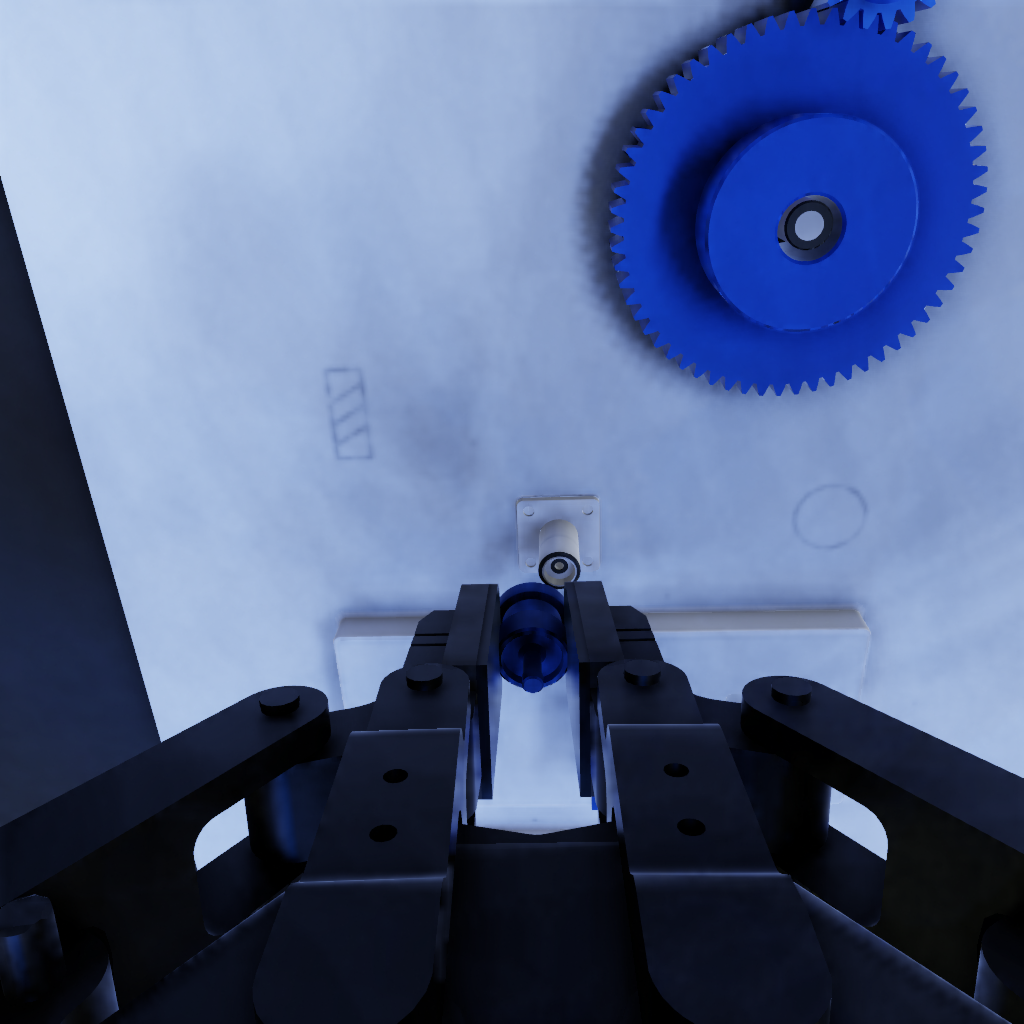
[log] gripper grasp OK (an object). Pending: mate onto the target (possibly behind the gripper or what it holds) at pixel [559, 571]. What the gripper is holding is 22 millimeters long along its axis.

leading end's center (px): (532, 612)
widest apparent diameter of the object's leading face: 75 px
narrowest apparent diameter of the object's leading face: 62 px
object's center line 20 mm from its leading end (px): (532, 676)
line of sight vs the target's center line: 30°
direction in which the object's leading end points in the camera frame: [0.02, -0.45, 0.89]
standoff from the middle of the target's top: 5.5 mm
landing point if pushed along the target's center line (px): (532, 598)
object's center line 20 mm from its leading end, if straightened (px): (529, 674)
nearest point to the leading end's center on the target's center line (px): (559, 585)
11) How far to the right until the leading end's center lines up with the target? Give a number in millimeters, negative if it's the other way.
5.4
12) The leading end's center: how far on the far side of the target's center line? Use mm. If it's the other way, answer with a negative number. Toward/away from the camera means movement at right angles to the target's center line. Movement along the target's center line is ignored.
6.2
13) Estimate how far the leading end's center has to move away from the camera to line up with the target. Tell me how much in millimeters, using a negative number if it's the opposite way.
-6.2
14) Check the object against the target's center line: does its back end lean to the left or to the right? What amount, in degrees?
right, 1°
